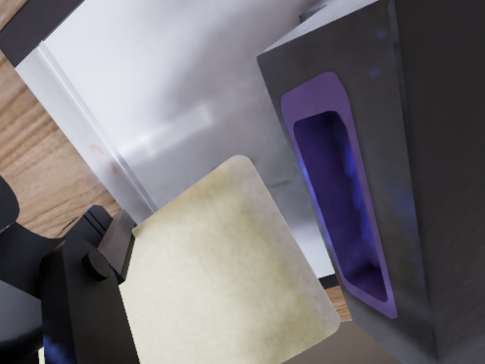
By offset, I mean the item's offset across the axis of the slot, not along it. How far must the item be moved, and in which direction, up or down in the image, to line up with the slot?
1.9 mm down
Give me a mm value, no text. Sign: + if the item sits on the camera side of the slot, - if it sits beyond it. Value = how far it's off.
6.0
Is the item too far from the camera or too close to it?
Too close to the camera, by 6.0 mm.
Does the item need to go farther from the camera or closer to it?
Farther from the camera, by 6.0 mm.
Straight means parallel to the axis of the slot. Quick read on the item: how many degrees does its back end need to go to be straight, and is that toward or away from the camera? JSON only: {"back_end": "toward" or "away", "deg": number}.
{"back_end": "toward", "deg": 4}
